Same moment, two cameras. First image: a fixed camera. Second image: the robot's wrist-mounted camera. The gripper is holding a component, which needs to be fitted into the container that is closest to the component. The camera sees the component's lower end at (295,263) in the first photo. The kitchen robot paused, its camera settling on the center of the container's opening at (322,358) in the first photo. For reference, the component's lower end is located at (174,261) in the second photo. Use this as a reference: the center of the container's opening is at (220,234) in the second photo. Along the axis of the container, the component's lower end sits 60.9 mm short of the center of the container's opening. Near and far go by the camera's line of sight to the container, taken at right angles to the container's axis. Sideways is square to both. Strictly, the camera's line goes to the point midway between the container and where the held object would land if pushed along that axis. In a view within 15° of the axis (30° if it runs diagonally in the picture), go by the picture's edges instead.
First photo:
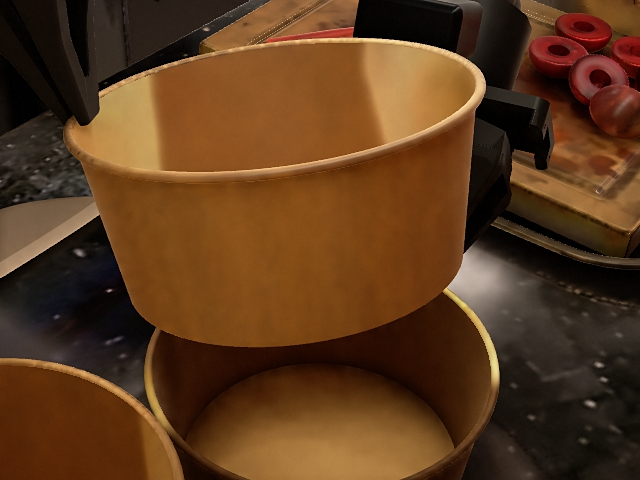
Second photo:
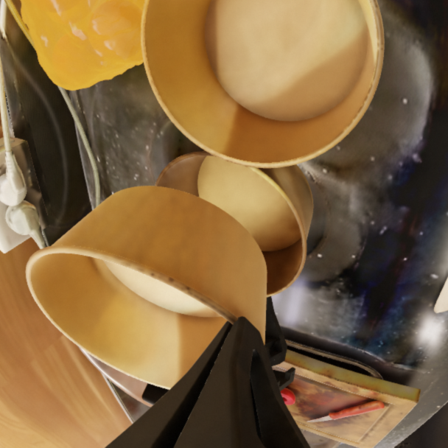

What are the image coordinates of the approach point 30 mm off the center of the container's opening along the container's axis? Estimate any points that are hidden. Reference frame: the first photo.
(323,301)
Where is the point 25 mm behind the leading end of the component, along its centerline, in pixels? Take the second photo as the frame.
(161,290)
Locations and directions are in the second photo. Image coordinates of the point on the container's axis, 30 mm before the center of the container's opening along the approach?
(201,255)
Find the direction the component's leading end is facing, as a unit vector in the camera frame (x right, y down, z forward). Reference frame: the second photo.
[0.26, -0.51, 0.82]
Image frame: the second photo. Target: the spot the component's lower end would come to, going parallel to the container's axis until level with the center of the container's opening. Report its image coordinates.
(219,215)
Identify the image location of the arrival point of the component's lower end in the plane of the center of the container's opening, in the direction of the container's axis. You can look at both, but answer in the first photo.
(294,384)
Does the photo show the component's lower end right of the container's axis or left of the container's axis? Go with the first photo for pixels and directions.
Left
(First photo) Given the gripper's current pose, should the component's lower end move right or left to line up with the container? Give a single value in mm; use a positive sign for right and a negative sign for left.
+10.7
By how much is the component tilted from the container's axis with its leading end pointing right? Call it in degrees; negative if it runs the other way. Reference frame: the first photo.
+8
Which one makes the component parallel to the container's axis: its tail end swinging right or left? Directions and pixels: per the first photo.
Right
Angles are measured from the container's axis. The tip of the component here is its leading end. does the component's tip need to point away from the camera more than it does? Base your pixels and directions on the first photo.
yes
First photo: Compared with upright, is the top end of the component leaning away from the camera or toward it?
away
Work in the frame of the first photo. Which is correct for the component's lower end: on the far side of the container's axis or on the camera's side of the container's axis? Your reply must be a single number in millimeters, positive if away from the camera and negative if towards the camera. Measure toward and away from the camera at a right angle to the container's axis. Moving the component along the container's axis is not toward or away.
-15.2
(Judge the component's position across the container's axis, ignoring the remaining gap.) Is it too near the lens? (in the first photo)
Yes
